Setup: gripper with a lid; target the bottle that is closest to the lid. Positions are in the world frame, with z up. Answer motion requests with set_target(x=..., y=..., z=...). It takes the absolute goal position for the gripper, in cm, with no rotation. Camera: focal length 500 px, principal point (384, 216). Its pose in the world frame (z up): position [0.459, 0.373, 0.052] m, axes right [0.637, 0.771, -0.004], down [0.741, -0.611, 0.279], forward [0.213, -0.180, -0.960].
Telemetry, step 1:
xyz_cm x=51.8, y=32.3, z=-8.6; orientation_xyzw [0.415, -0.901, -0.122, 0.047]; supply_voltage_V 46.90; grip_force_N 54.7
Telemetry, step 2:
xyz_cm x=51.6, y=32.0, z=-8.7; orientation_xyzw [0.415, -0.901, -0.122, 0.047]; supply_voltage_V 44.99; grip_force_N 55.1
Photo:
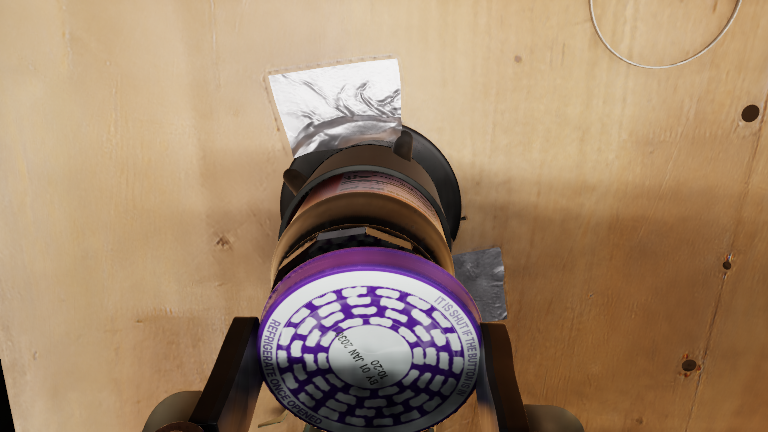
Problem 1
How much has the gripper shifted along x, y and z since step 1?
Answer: x=-0.2, y=-0.3, z=-0.1
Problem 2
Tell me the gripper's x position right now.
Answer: 51.6
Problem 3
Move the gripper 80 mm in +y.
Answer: set_target(x=51.6, y=40.0, z=-8.7)
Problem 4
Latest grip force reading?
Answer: 55.1 N
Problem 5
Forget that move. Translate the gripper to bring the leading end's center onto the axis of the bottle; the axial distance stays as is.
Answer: set_target(x=51.3, y=31.6, z=-8.7)
